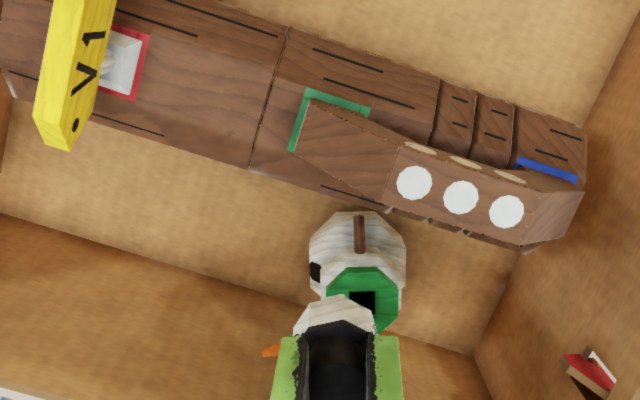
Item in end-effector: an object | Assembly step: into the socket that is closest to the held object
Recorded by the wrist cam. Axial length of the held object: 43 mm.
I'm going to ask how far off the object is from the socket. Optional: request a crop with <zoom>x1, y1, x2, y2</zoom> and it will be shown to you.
<zoom>260, 220, 410, 370</zoom>
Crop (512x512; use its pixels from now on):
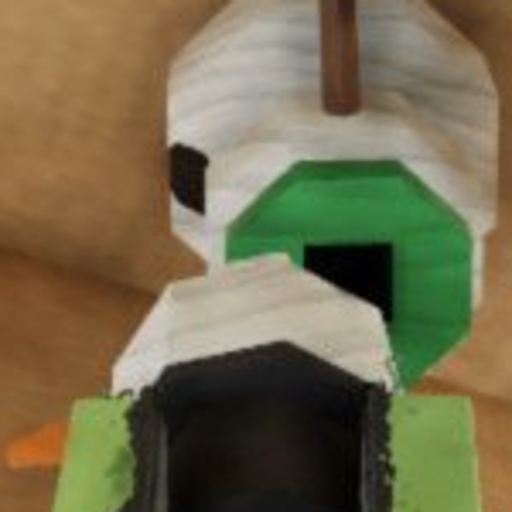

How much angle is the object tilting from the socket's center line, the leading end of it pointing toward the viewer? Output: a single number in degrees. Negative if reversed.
4.2

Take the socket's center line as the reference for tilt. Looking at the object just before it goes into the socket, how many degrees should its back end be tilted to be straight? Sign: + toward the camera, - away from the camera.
+4.2°

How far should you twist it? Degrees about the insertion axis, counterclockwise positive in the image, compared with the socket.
-13.4

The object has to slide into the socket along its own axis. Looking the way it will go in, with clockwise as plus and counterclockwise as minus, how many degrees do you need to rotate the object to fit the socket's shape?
+13.4°

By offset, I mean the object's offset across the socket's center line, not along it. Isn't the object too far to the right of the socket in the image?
No

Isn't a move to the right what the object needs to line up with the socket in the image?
Yes

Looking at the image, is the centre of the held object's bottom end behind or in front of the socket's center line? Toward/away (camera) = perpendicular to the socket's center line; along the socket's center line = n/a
in front

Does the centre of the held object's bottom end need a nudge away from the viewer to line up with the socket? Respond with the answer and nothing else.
yes
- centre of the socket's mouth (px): [349, 289]
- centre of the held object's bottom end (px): [257, 280]
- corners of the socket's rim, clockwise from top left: [298, 245], [400, 242], [400, 334], [299, 336]
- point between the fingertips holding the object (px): [262, 505]
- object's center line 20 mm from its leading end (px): [260, 404]
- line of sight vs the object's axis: 32.0°
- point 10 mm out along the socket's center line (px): [356, 339]
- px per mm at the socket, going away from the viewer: 8.8
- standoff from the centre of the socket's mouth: 8.5 mm
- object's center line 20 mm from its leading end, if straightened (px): [262, 389]
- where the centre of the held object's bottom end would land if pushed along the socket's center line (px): [256, 240]
